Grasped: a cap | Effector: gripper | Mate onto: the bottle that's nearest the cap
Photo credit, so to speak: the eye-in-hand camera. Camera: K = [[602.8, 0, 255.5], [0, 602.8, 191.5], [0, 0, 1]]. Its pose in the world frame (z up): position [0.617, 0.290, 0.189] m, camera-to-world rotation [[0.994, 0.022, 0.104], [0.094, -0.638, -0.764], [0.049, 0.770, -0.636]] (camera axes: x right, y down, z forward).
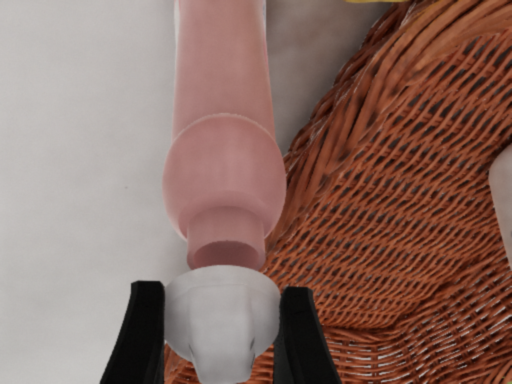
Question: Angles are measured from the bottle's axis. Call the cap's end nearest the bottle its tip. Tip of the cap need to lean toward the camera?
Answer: Yes

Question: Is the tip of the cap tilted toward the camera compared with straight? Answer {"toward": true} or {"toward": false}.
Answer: {"toward": false}

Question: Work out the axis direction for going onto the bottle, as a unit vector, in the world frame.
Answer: [0.00, 0.00, -1.00]

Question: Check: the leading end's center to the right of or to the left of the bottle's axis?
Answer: left

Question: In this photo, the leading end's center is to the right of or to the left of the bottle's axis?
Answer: left

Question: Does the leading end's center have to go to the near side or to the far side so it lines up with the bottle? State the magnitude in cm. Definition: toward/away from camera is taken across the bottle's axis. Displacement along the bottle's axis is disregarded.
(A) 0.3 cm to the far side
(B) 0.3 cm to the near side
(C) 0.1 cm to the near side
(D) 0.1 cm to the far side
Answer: B

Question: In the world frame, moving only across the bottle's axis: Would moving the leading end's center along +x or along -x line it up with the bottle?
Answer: +x

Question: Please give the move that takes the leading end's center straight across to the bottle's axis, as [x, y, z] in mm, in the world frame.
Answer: [1.3, 3.5, 0.0]

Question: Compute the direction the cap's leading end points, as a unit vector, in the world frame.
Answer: [-0.02, -0.10, -1.00]

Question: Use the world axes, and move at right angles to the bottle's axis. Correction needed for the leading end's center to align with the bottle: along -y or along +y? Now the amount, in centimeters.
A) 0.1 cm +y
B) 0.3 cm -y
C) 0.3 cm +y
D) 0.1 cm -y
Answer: C
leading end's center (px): x=220, y=300
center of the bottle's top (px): x=226, y=259
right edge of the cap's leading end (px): x=280, y=297
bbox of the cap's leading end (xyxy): [159, 262, 280, 332]
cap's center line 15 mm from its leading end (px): x=222, y=357
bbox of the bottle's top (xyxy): [186, 236, 265, 280]
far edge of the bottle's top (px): x=226, y=280
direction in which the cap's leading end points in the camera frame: [-0.07, -0.70, 0.71]
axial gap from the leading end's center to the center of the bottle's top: 0.9 cm
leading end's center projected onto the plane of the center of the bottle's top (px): x=220, y=267
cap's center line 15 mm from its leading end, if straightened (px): x=221, y=360
